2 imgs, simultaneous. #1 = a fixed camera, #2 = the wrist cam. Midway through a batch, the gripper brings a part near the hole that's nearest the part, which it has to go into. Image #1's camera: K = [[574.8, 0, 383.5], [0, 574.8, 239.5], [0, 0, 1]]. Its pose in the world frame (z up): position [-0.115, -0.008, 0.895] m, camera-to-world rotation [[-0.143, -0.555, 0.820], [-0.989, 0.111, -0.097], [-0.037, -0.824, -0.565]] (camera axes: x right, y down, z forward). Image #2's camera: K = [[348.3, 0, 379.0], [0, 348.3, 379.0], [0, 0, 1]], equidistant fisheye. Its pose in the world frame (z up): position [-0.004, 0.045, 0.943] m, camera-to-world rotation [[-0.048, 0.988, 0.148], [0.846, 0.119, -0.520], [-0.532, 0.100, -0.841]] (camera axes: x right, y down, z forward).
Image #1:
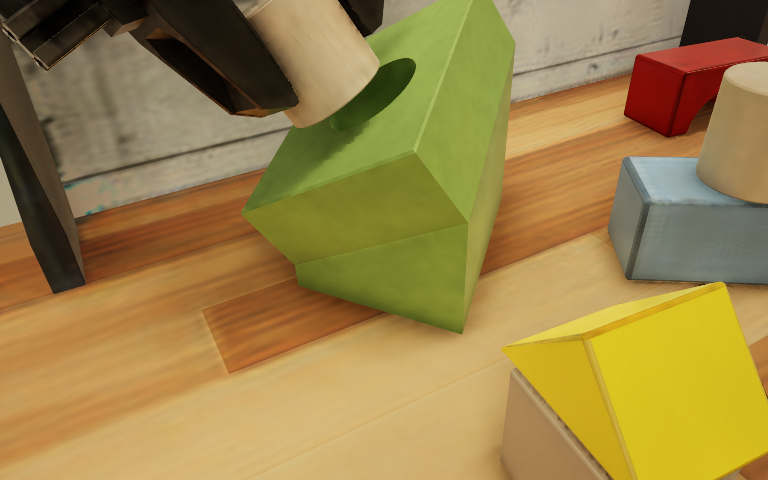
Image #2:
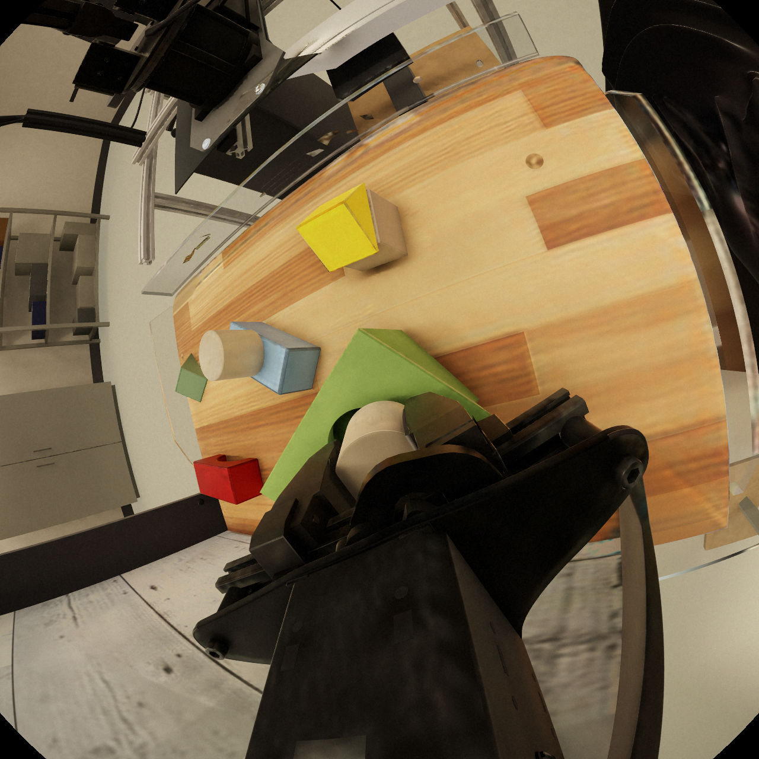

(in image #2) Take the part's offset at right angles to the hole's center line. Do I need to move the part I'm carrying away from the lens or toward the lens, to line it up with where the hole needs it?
I need to move it away from the lens.
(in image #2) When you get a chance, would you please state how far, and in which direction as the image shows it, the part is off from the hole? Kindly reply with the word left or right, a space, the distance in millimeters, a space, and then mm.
right 7.1 mm
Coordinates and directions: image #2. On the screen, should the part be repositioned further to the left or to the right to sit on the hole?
It should be repositioned further to the left.
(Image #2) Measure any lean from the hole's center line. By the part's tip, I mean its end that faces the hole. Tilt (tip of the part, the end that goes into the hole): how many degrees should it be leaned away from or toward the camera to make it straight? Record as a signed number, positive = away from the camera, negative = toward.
4°
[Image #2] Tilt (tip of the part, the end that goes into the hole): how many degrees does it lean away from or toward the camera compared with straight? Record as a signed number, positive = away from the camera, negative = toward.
-4°
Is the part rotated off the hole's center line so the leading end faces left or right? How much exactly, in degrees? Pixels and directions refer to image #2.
1° right
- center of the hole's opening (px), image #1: (371, 93)
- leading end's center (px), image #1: (337, 93)
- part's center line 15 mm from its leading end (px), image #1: (301, 46)
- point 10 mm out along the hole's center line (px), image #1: (350, 65)
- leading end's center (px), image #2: (385, 438)
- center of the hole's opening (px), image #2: (365, 444)
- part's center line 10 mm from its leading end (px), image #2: (385, 449)
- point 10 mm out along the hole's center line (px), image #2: (365, 454)
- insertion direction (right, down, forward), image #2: [-0.01, -0.15, 0.99]
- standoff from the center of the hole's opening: 7.6 mm
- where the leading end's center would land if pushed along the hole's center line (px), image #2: (384, 432)
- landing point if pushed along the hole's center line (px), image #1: (353, 115)
